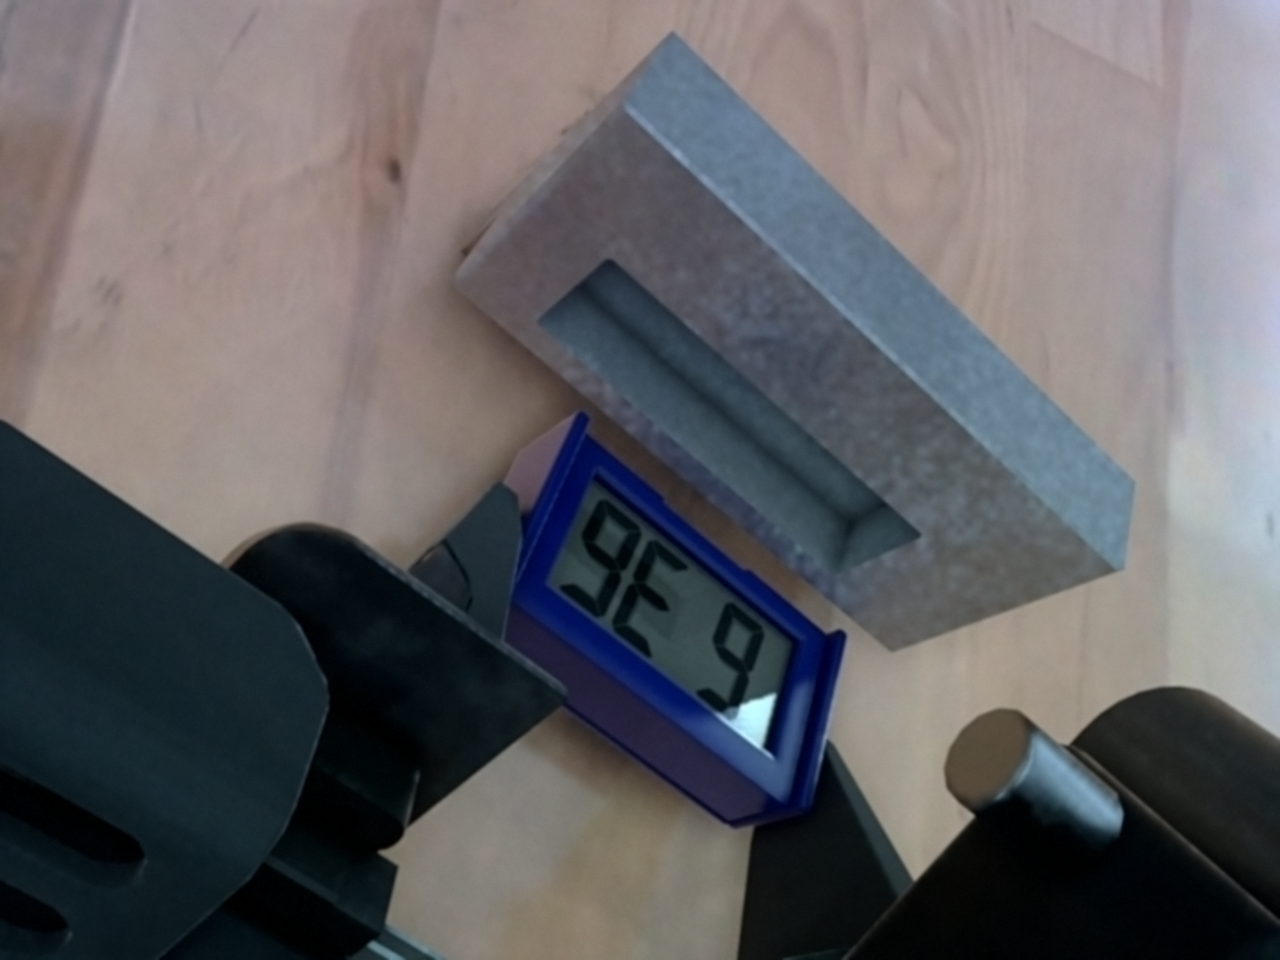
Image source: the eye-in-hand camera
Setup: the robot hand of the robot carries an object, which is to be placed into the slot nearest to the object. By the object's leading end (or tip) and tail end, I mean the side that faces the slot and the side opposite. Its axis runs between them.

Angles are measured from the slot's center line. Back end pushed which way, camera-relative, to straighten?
Away from the camera.
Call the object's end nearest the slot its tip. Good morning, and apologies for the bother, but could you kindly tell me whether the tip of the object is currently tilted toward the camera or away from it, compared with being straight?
Away
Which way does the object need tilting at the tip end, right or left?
Right
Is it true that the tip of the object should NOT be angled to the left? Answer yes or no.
yes
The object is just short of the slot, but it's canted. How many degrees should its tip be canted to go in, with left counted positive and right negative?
-3°
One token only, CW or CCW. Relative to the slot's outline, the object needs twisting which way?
CCW
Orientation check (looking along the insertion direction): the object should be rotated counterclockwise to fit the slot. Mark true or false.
True
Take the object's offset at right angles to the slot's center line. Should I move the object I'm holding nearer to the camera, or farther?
I should move it nearer.
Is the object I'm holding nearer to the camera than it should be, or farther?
It's farther than it should be.
